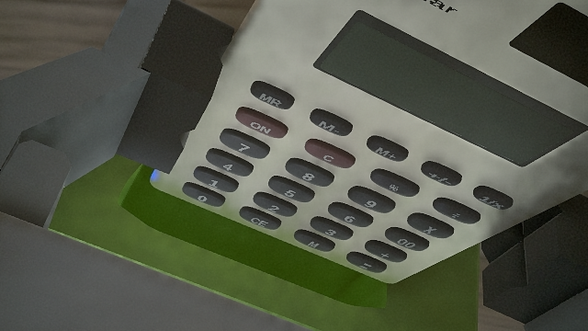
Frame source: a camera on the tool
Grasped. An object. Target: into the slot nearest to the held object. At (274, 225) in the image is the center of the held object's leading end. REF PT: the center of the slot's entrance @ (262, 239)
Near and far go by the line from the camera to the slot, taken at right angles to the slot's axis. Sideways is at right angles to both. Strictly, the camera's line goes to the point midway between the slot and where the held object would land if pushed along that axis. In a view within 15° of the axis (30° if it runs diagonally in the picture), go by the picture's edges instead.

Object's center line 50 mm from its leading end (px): (410, 117)
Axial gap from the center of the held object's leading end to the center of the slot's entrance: 6.6 mm
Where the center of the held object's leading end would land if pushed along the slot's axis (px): (262, 238)
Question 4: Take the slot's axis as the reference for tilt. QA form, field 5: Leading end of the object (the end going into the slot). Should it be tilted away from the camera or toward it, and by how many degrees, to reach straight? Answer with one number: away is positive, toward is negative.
-6°
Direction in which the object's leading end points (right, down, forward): [-0.41, 0.38, 0.83]
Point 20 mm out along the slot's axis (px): (304, 196)
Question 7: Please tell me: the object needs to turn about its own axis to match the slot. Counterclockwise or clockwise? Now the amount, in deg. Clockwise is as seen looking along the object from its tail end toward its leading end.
0°
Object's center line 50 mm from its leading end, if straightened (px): (410, 83)
